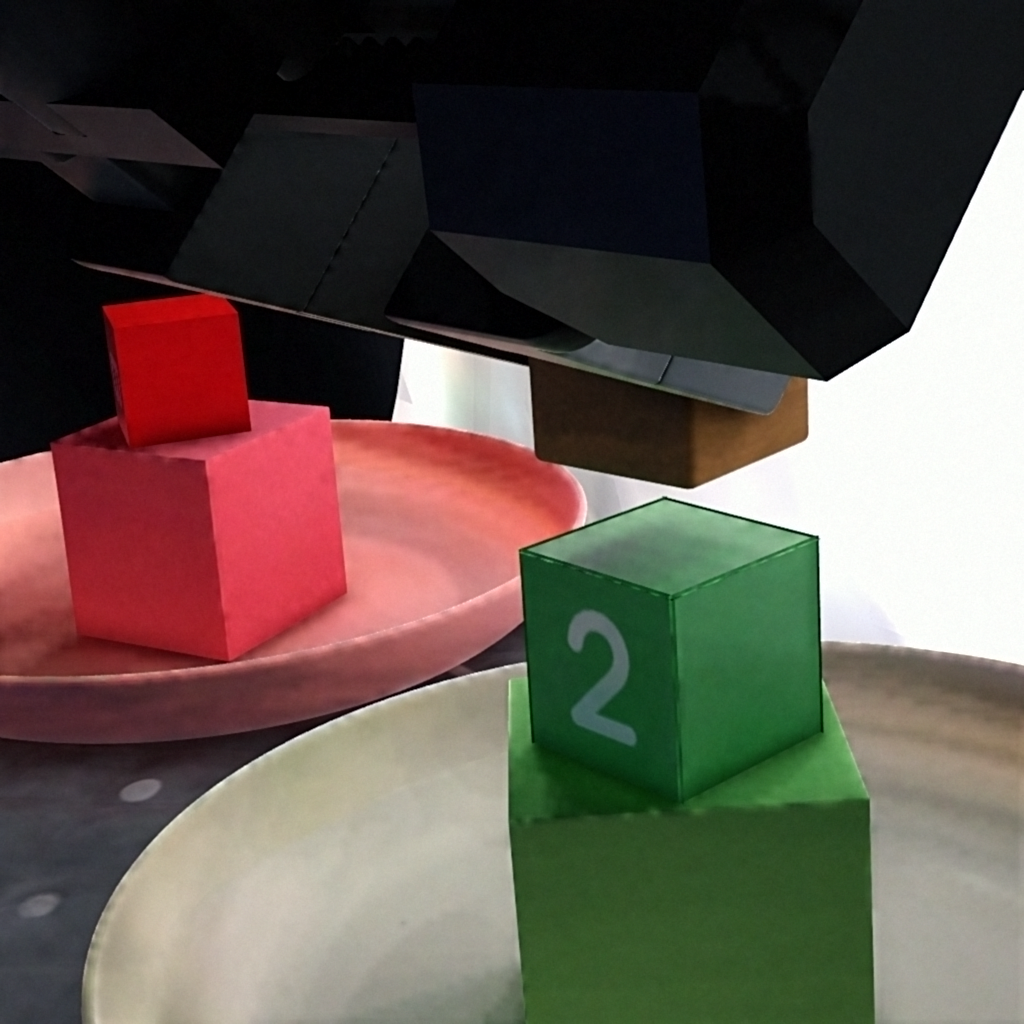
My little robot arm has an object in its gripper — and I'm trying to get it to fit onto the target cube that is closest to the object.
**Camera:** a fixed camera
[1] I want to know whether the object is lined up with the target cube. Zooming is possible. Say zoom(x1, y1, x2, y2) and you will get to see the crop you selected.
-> zoom(440, 240, 1000, 800)
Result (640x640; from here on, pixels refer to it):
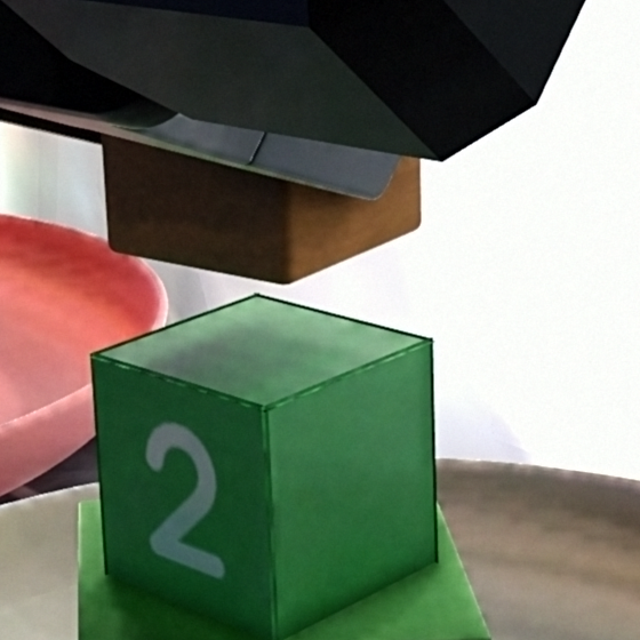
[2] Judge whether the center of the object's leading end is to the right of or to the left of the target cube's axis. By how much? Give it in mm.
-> 1.2 mm right
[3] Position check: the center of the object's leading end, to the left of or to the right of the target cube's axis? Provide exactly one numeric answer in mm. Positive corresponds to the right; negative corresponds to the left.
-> 1.2
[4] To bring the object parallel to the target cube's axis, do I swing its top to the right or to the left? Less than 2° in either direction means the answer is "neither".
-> neither
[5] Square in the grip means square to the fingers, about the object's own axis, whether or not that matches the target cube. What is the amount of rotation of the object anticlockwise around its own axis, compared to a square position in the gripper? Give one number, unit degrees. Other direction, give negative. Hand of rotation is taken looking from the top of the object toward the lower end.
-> 5
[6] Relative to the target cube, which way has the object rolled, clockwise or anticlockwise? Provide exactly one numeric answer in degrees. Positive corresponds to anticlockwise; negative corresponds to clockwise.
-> 6
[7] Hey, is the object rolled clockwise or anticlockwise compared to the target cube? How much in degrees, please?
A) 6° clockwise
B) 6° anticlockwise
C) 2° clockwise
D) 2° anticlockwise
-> B
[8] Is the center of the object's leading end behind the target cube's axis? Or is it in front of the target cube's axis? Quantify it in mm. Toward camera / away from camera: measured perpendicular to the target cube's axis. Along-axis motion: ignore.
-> 8.9 mm behind
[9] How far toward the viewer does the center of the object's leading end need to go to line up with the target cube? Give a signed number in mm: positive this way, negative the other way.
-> 8.9
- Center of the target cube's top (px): (260, 348)
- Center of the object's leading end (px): (265, 242)
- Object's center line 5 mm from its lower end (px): (264, 204)
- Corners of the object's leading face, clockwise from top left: (103, 254), (246, 200), (426, 230), (287, 290)
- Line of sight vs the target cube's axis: 71°
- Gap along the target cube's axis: 11.1 mm
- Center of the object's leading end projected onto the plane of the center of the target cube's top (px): (269, 325)
